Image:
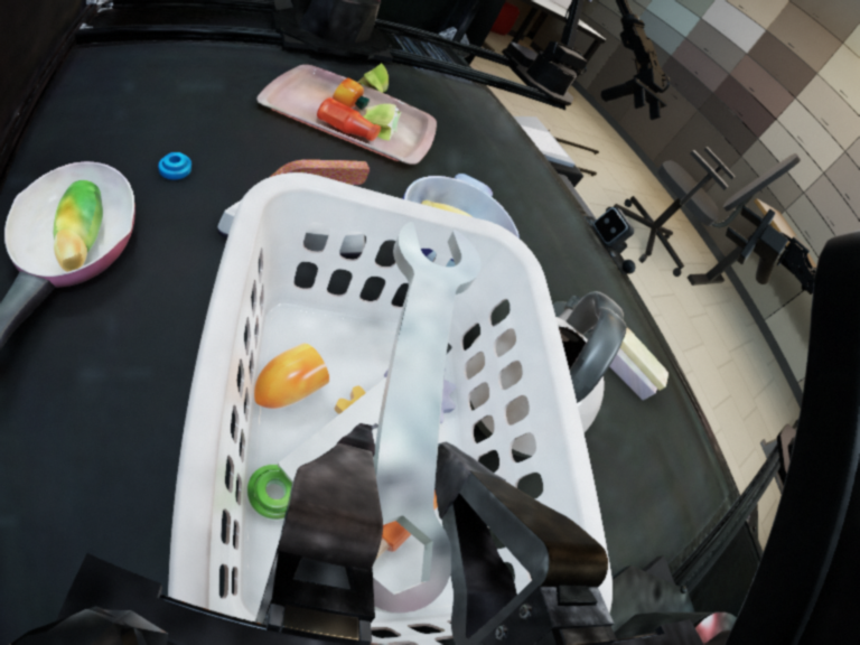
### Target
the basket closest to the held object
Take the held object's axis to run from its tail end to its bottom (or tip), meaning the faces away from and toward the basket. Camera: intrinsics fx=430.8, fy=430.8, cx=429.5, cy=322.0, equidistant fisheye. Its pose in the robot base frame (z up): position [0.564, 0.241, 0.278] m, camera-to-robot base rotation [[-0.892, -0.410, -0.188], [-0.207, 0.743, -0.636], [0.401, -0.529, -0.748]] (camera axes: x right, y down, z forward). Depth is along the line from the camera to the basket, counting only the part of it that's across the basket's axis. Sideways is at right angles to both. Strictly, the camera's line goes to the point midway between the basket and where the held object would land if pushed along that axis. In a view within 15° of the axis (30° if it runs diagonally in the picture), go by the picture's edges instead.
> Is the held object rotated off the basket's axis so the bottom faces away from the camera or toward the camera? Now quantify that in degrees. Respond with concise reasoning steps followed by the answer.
If it were straight, the held object would be seen about 35° from end-on
It's seen about 36° from end-on
Its tail end leans 36 - 35 = 1° away from the camera, so its bottom points toward the camera
=> Toward, 1°
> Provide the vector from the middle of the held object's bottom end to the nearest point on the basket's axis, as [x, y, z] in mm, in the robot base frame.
[-6.2, -5.3, 0.0]
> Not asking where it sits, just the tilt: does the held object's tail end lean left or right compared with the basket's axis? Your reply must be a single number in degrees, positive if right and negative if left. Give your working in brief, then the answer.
Bottom at (422, 378)
10 mm back along its center line: (430, 366)
If it were straight, that would be at (432, 367)
The difference has a component of 1.8 px left
At about 2.52 px/mm, that's 1.8 / 2.52 = 0.7 mm
Its tail end leans asin(0.7 / 10) = 4° that way, so its bottom points right
=> -4
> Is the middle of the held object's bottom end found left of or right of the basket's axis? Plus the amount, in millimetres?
Left, 3.5 mm
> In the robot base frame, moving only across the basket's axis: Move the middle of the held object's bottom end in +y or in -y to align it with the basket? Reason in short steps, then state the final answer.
Move right ≈ 3.5 mm, along [-0.91, 0.40, 0.00]
Move away from the camera ≈ 7.3 mm, along [-0.40, -0.91, 0.00]
y: 3.5 × 0.4 + 7.3 × -0.91 = -5.2 mm
=> -y
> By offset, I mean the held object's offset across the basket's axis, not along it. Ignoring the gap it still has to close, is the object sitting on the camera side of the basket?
Yes
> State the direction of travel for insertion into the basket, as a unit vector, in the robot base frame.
[0.00, 0.00, -1.00]
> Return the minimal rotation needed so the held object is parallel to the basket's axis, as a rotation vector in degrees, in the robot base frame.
[-2, -3, 0]
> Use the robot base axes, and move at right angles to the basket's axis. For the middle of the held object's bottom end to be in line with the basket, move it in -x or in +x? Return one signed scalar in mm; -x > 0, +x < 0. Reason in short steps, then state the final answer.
Move right ≈ 3.5 mm, along [-0.91, 0.40, 0.00]
Move away from the camera ≈ 7.3 mm, along [-0.40, -0.91, 0.00]
x: 3.5 × -0.91 + 7.3 × -0.4 = -6.1 mm
=> 6.1
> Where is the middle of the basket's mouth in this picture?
(416, 396)
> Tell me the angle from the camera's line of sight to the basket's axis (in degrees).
33°
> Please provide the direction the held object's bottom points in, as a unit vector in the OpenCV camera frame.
[-0.35, 0.58, 0.73]
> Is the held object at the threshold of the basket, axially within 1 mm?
No
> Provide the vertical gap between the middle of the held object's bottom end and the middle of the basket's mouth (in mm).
24.0 mm
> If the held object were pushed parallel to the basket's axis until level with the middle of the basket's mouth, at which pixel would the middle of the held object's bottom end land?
(402, 400)
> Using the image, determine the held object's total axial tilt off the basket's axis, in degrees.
4°
